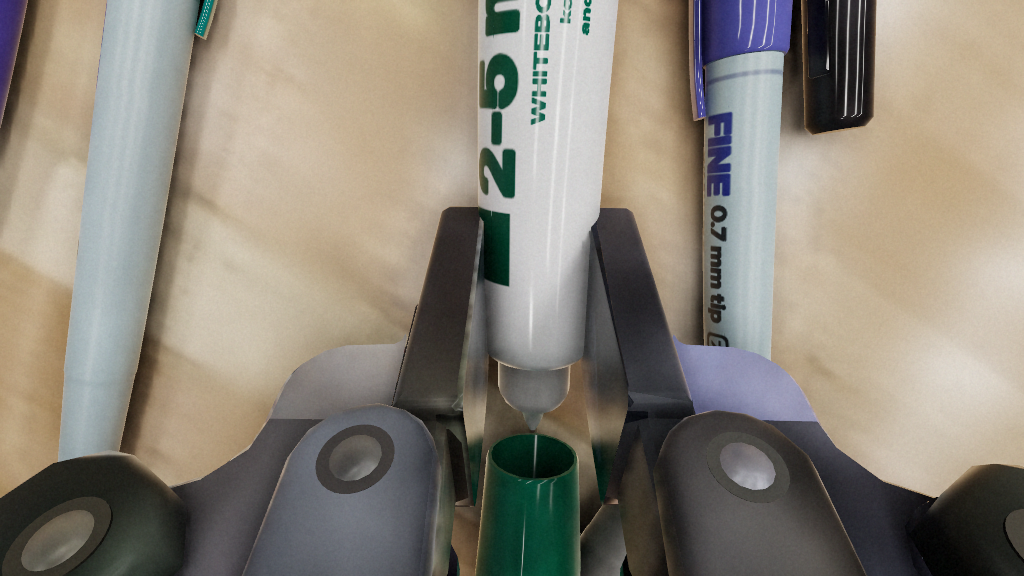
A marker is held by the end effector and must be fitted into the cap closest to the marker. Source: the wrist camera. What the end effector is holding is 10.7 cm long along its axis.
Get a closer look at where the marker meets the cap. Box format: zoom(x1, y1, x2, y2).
zoom(370, 150, 770, 550)
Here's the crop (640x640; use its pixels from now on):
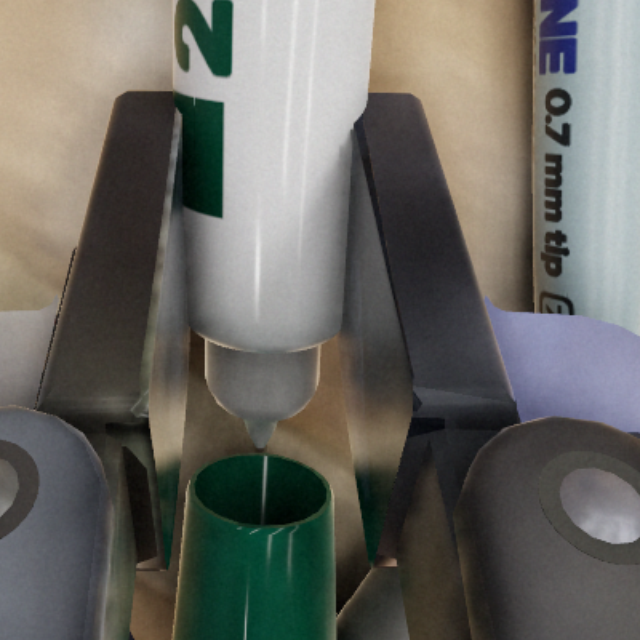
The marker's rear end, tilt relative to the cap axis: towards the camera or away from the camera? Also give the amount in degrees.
Towards, 8.3°
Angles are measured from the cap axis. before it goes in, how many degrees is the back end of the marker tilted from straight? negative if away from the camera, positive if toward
+8.3°
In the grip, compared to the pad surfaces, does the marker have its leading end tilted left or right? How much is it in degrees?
Left, 0.9°
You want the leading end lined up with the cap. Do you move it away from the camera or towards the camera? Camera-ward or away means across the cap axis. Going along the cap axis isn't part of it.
Towards
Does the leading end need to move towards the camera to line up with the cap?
Yes
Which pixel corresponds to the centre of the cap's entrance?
[260, 487]
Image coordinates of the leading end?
[259, 445]
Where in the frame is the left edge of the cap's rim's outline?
[194, 483]
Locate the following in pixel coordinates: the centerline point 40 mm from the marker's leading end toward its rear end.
[277, 71]
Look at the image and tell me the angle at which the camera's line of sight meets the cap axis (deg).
59.9°
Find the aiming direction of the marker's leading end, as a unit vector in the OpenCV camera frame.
[-0.03, 0.94, 0.33]
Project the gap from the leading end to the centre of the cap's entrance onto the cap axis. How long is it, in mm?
3.7 mm
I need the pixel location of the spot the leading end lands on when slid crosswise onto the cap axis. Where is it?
[262, 455]
